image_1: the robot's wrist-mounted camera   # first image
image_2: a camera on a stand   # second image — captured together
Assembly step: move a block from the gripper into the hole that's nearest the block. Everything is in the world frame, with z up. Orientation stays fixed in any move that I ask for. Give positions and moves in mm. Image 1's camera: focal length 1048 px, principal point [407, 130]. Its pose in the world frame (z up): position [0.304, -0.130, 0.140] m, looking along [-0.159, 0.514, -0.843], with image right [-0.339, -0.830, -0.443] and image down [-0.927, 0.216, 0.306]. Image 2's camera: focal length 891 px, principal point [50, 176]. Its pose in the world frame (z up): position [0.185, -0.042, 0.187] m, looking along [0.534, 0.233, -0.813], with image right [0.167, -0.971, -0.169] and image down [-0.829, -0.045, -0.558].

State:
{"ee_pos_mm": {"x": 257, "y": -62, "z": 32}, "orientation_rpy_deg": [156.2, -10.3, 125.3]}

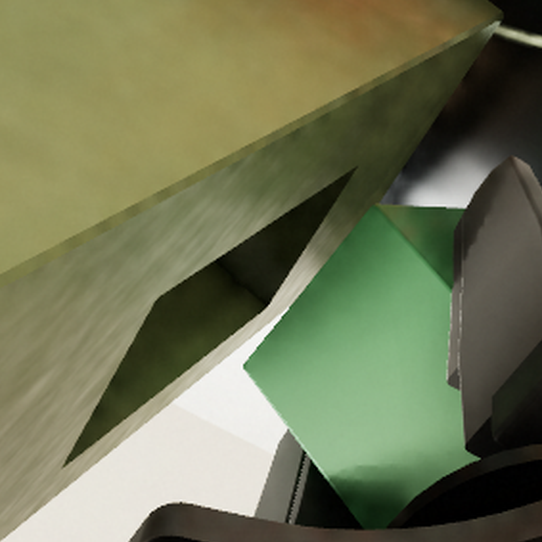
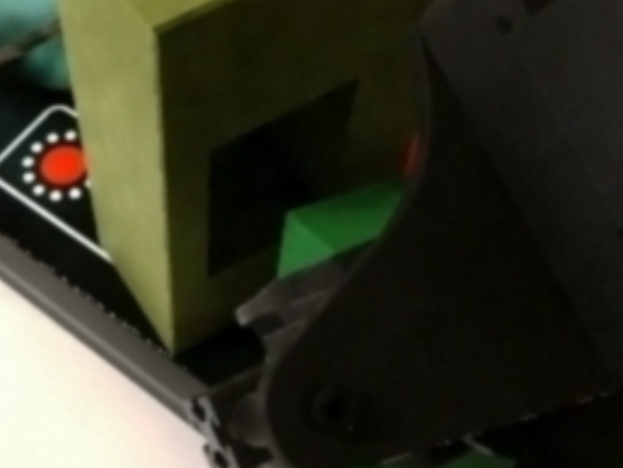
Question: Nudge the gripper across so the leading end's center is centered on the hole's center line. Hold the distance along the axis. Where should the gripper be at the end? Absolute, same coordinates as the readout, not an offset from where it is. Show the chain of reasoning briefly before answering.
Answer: Now at {"x": 257, "y": -62, "z": 32}
Move by {"x": -3, "y": 3, "z": 19}
x: 257 - 3 = 254
y: -62 + 3 = -59
z: 32 + 19 = 51
=> {"x": 254, "y": -59, "z": 51}
